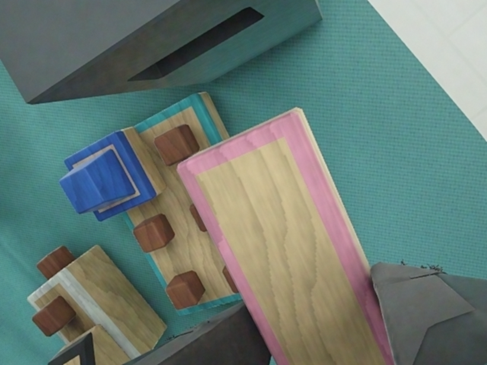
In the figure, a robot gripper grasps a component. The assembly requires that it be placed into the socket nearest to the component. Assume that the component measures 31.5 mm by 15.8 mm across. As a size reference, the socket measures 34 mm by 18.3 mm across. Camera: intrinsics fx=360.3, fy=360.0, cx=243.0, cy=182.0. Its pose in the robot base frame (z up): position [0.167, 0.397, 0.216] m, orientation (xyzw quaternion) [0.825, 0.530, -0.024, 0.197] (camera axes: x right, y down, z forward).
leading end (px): (238, 135)
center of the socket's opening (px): (197, 48)
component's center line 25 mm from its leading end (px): (280, 223)
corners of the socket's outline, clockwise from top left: (124, 81), (248, 5), (265, 16), (159, 79)
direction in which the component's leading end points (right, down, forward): [-0.43, -0.89, -0.17]

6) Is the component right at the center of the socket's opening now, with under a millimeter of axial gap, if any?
no
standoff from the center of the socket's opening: 23.2 mm
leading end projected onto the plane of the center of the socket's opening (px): (194, 45)
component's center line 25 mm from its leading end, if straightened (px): (281, 223)

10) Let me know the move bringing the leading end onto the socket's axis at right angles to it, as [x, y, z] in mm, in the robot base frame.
[0.0, -1.1, -3.9]

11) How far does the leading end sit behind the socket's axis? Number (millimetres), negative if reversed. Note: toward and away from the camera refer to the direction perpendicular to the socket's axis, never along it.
-4.0

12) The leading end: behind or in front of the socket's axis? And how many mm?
in front, 4.0 mm

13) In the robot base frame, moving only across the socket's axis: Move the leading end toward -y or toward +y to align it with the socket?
-y

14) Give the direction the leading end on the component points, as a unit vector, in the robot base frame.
[-1.00, 0.01, 0.00]

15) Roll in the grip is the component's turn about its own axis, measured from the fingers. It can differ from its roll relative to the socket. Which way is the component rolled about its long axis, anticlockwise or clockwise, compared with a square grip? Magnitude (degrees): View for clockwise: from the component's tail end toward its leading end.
clockwise, 1°

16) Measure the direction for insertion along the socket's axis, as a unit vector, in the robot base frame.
[-1.00, 0.00, 0.00]

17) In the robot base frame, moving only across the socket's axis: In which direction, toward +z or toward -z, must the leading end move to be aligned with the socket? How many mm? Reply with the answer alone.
-z, 3.9 mm

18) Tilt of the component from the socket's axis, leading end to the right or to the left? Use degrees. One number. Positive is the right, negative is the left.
+1

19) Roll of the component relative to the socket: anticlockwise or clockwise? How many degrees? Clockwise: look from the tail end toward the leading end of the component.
clockwise, 1°
